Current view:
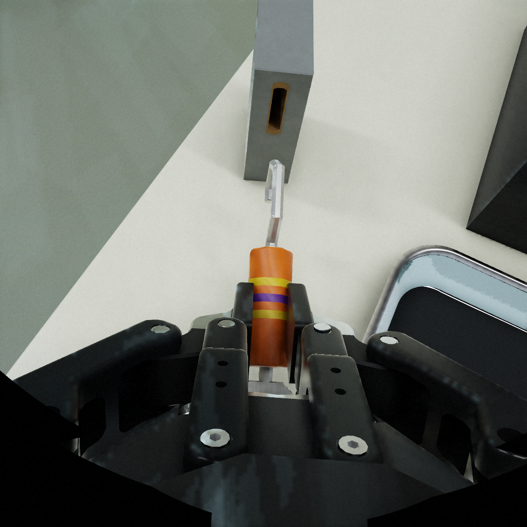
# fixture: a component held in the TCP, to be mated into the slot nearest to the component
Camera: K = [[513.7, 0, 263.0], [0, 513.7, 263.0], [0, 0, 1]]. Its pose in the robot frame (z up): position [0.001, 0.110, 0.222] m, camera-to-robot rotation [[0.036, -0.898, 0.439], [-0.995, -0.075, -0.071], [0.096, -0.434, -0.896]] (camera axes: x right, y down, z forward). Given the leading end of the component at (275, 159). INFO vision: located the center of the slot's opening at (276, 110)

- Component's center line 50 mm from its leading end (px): (269, 280)
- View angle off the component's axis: 65 degrees
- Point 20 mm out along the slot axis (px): (275, 147)

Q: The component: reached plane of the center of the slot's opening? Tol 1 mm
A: No
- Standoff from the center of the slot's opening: 26.7 mm
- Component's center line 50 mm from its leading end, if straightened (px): (271, 271)

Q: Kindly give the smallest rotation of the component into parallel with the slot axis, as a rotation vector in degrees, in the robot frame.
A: [0, 12, 0]

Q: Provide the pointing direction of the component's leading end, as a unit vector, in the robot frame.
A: [0.98, 0.01, 0.21]

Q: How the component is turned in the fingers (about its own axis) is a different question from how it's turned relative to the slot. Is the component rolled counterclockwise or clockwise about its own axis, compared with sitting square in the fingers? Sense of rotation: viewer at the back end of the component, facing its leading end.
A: Clockwise

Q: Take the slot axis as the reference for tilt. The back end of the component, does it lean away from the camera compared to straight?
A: Yes

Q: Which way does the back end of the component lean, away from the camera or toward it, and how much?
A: Away from the camera, 12 degrees.

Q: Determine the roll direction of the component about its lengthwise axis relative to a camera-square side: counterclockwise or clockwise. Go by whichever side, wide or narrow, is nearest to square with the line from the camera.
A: Clockwise

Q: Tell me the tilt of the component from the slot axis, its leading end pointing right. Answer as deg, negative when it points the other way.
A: 1

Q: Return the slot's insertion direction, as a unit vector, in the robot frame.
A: [1.00, 0.00, 0.00]

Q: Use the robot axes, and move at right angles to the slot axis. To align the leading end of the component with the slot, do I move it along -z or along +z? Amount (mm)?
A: -z, 0.4 mm
